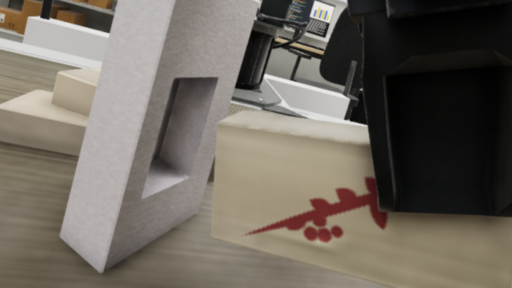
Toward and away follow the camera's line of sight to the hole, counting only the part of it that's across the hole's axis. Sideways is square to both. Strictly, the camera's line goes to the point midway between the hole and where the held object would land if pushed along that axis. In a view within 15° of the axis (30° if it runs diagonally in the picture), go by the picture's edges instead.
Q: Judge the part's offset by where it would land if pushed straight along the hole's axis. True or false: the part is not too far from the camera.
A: True

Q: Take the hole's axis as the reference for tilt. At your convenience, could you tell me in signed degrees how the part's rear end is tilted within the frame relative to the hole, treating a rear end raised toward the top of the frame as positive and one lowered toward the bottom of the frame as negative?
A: +14.9°

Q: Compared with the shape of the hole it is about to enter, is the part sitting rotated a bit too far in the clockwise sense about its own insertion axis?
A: No

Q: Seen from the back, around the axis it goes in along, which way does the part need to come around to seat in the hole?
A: Clockwise

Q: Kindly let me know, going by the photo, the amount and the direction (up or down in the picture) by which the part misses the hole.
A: Down, 2.9 mm

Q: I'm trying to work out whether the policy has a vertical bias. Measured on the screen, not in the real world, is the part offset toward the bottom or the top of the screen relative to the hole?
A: Bottom

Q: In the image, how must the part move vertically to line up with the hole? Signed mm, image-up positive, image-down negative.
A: +2.9 mm
